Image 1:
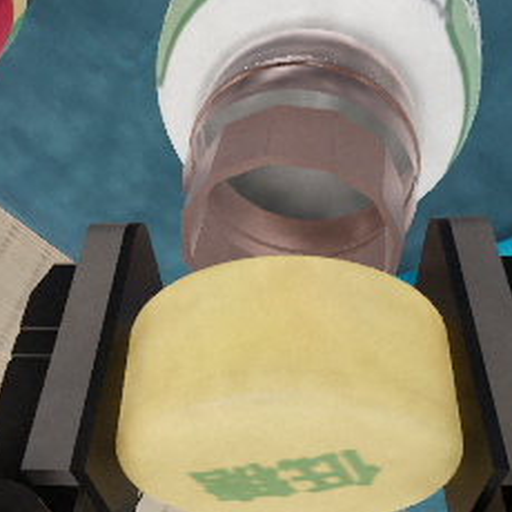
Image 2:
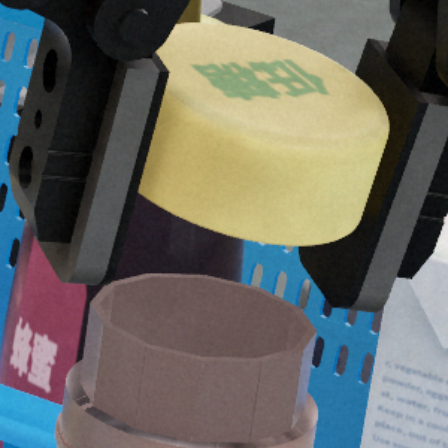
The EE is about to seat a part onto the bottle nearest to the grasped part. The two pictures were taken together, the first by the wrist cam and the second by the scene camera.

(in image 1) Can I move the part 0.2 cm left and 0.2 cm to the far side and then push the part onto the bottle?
No. Tilt the part's rear end 7° left and 7° to the near side, pivoting on its leading end. Then make that move, and guide it straight on.

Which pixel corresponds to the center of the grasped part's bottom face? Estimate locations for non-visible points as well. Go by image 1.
(287, 354)

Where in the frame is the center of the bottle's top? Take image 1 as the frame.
(288, 251)

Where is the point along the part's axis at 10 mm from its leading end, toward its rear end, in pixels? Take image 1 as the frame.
(288, 424)

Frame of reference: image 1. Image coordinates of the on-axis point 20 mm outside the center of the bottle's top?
(273, 350)

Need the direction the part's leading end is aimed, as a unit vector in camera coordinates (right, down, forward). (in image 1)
[0.01, -0.83, 0.55]

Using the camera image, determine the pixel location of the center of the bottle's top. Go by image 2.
(203, 316)

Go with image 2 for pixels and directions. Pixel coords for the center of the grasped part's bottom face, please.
(232, 178)

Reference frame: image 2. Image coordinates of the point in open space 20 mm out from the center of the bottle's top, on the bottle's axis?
(221, 194)

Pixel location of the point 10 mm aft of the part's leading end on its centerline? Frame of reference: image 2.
(251, 120)

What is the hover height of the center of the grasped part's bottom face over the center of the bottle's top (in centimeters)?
2.2

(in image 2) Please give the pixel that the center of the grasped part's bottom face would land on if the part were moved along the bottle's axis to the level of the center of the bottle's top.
(213, 311)

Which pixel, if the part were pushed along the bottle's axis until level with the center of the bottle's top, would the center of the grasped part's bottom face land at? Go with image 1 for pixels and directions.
(303, 243)

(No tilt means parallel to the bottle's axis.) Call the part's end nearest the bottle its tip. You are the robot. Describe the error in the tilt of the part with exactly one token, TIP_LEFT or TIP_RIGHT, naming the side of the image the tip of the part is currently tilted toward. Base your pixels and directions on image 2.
TIP_LEFT

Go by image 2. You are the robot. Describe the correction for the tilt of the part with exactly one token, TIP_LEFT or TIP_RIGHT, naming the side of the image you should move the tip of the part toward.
TIP_RIGHT
